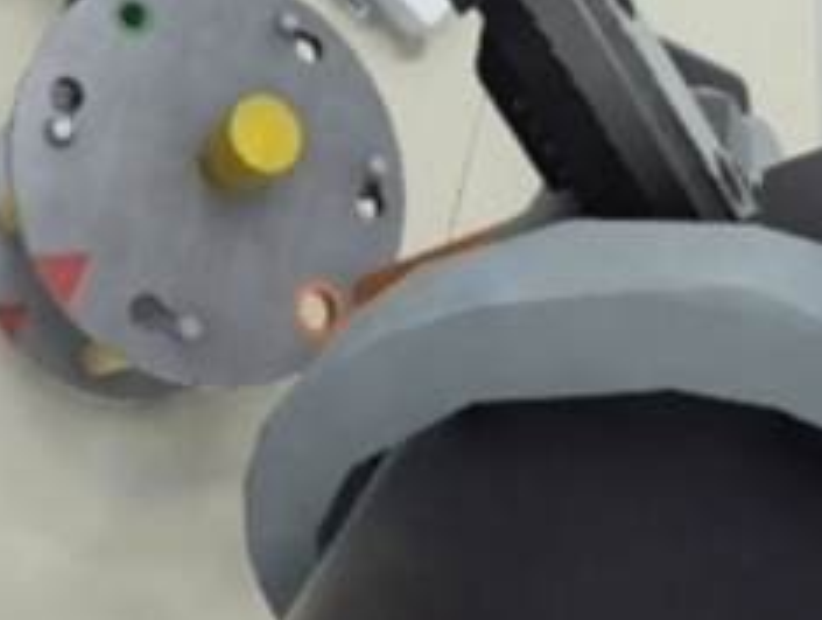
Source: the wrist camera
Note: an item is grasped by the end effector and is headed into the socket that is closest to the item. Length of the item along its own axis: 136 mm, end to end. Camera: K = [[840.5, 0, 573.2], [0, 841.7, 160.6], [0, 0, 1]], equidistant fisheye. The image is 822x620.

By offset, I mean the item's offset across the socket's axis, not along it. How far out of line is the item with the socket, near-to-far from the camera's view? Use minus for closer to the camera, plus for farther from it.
+4.4 mm

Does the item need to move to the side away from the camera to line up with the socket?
No

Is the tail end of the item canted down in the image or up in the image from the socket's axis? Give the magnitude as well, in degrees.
1° up

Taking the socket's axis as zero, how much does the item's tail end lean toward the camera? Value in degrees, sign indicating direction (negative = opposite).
0
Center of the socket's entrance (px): (318, 309)
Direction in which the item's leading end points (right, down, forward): [-0.71, 0.30, 0.64]
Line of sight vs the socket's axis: 30°
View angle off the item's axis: 34°
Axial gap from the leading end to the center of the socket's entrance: 19.6 mm
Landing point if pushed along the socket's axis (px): (330, 306)
